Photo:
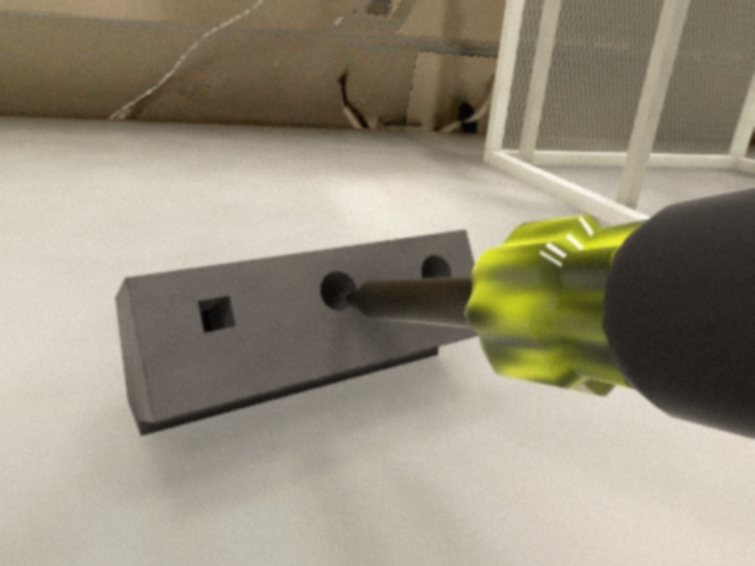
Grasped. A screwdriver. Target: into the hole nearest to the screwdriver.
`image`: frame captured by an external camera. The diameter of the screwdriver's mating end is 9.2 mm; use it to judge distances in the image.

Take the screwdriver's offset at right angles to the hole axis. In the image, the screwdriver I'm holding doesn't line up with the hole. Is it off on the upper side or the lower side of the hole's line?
lower
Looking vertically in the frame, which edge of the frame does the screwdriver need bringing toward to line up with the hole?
The top edge
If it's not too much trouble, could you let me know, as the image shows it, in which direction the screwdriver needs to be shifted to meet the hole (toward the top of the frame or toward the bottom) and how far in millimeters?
Toward the top of the frame, 2 mm
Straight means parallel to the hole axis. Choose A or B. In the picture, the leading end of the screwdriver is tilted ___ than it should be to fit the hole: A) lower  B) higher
B
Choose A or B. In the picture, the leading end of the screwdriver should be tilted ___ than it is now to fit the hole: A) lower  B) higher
A
